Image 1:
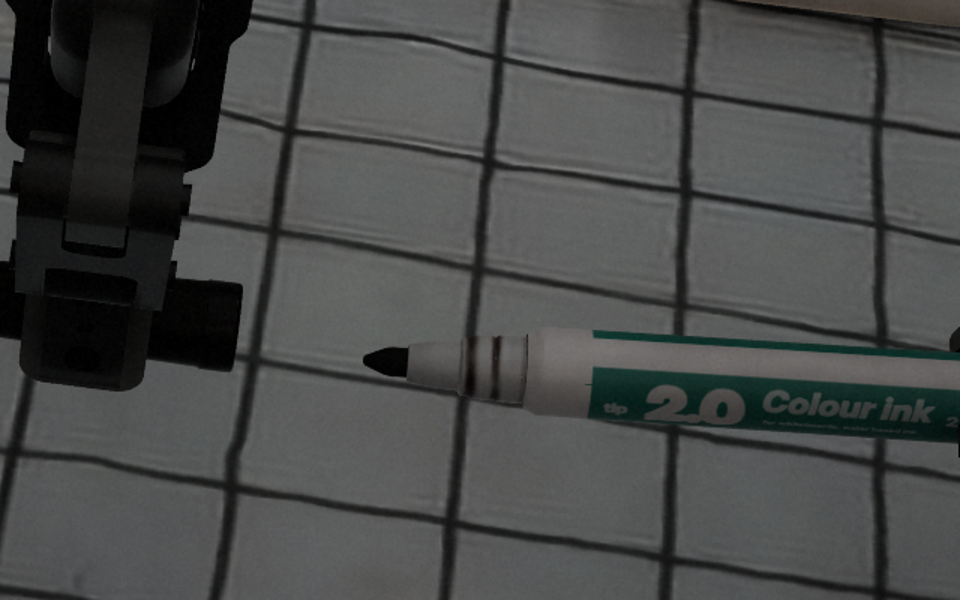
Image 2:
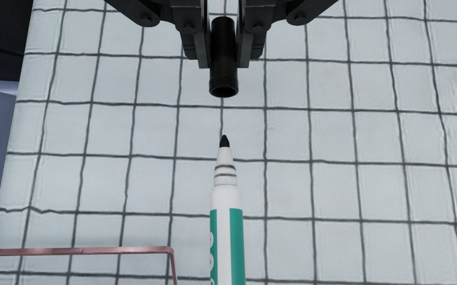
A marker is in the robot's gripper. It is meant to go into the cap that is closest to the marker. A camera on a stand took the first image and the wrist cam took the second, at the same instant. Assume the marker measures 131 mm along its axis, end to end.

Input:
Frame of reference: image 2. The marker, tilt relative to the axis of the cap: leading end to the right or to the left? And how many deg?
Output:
Left, 1 deg

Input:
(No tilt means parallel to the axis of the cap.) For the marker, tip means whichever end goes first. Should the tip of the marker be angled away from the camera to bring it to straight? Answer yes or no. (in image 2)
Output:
no

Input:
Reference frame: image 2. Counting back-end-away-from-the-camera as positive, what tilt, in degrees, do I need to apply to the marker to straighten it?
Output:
4 degrees

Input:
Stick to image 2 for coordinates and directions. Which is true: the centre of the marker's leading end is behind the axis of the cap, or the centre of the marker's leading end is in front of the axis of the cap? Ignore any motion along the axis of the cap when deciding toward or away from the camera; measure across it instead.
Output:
Behind

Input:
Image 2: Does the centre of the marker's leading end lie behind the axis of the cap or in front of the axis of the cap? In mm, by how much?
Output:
Behind, 4.0 mm
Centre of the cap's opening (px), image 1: (237, 328)
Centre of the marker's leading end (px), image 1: (363, 359)
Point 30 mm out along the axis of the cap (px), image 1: (404, 349)
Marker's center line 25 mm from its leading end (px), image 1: (501, 368)
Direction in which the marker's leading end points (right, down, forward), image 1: [-1.00, -0.07, -0.05]
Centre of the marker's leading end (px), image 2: (224, 135)
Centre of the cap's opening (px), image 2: (223, 92)
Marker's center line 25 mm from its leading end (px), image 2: (225, 180)
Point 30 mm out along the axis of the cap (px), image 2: (224, 145)
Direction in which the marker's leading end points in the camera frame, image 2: [-0.03, -0.93, 0.37]
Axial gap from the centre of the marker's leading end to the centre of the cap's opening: 23.1 mm
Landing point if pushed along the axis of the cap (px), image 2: (223, 95)
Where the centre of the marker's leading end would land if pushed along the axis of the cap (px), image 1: (235, 344)
